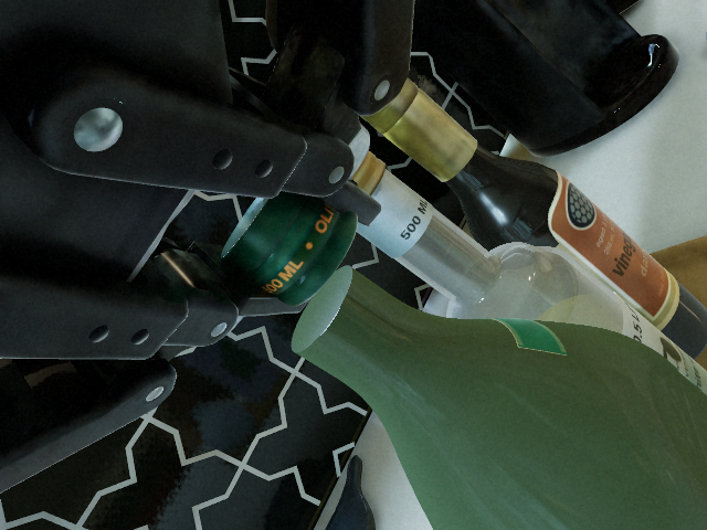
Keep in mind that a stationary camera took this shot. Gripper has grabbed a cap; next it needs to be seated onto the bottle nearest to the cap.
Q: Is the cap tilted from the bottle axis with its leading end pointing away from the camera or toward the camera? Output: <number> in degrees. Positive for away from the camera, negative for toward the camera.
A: 2

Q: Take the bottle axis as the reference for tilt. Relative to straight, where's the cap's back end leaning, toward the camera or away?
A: It's leaning toward the camera.

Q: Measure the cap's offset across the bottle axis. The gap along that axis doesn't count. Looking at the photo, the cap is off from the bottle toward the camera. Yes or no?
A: No

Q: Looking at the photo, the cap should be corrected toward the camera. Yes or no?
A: Yes
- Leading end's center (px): (324, 260)
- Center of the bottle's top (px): (320, 307)
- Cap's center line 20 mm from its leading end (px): (263, 217)
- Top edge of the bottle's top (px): (349, 265)
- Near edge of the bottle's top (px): (333, 318)
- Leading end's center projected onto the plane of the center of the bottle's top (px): (333, 266)
